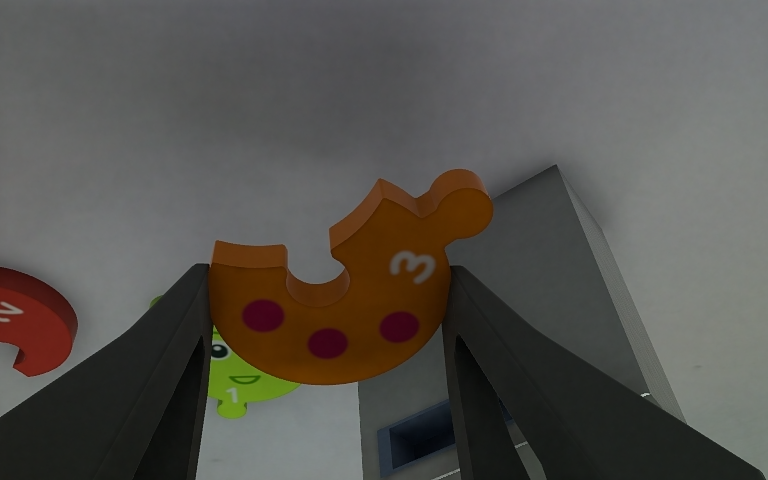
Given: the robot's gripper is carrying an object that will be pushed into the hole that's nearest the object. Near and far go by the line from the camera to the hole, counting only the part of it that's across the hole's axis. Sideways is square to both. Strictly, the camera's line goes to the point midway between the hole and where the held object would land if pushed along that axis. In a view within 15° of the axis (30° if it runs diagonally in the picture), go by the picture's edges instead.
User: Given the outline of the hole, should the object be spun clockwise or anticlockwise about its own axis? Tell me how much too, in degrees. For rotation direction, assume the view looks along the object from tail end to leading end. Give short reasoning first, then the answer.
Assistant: Across its leading end, its midline runs from (360, 373) to (423, 339)
Matched to the hole, that would run from (360, 369) to (424, 342)
So it's rolled about 8° anticlockwise
Answer: clockwise, 8°
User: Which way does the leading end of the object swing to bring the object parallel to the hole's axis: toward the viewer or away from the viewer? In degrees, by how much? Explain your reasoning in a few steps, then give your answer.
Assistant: Leading end at (391, 356)
30 mm back along its center line: (315, 266)
If it were straight, that would be at (305, 286)
The difference has a component of 6.1 px away from the viewer
At about 2.79 px/mm, that's 6.1 / 2.79 = 2.2 mm
Its tail end leans asin(2.2 / 30) = 4° that way, so its leading end points toward the viewer
Answer: away, 4°
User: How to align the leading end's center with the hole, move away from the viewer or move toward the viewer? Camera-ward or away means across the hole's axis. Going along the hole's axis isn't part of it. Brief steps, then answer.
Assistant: Leading end at (391, 356), hole at (465, 416)
Gap along the axis ≈ 30.7 mm
Pushed straight in, it lands at (462, 412)
Its miss has a component of 4.9 px away from the viewer
Scale that way ≈ 3.18 px/mm
Offset = 4.9 / 3.18 = 1.5 mm
Answer: toward
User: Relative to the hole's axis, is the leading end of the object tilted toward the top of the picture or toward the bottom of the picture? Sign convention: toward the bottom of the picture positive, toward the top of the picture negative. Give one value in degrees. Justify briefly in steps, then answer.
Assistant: Leading end at (391, 356)
30 mm back along its center line: (315, 266)
If it were straight, that would be at (305, 286)
The difference has a component of 22.4 px toward the top of the picture
At about 5.02 px/mm, that's 22.4 / 5.02 = 4.5 mm
Its tail end leans asin(4.5 / 30) = 9° that way, so its leading end points toward the bottom of the picture
Answer: 9
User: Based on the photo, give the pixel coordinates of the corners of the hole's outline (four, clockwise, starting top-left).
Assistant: (389, 428), (541, 360), (553, 401), (392, 469)
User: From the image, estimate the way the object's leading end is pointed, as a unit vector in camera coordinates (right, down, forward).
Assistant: [0.52, 0.69, 0.51]
